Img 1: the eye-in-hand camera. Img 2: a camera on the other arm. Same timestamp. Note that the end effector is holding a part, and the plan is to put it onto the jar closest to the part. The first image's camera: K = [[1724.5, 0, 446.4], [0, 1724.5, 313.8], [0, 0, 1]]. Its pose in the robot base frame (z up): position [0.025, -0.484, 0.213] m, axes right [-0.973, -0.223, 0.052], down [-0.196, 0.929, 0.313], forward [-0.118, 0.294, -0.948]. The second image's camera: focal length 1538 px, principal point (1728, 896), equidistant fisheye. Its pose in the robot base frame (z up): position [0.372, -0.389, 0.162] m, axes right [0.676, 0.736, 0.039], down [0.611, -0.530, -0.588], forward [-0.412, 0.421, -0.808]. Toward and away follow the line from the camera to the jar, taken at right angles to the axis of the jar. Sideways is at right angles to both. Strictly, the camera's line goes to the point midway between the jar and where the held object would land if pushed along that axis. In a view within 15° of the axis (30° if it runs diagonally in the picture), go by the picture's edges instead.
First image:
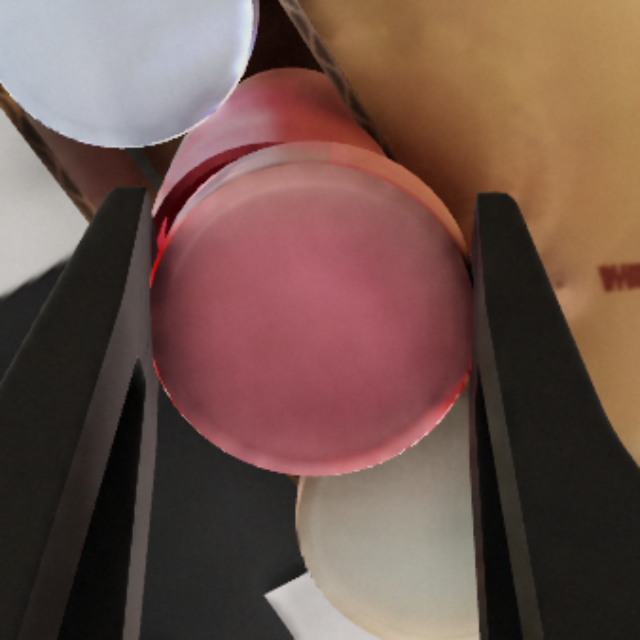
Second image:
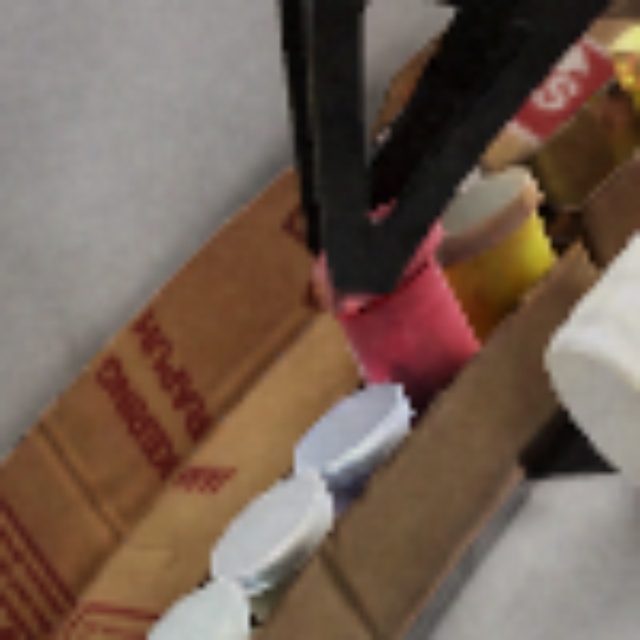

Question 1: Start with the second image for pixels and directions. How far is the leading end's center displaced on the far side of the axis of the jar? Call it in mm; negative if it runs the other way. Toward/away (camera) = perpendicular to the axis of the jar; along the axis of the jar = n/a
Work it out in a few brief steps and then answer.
The second image: leading end at (384, 268), jar at (382, 283)
The first image: leading end at (316, 296), jar at (275, 269)
Let g be the gap along the axis, d the offset away from the second image's camera, and s the offset to the right in the second image
s ≈ 1.9 mm
In the second image it looks 2.7 mm out along the axis: 0.96 g + 0.29 d = 2.7
In the first image it looks 4.3 mm across the axis (right is positive): 1.0 d + 0.08 s = 4.3
Solving: g = 1.6 mm, d = 4.1 mm
Answer: 4.1
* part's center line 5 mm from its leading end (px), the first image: (314, 312)
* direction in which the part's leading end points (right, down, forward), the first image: [-0.03, -0.30, 0.95]
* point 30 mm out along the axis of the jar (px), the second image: (327, 166)
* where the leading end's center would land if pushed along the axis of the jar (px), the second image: (387, 274)
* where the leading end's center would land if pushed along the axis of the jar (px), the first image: (316, 291)
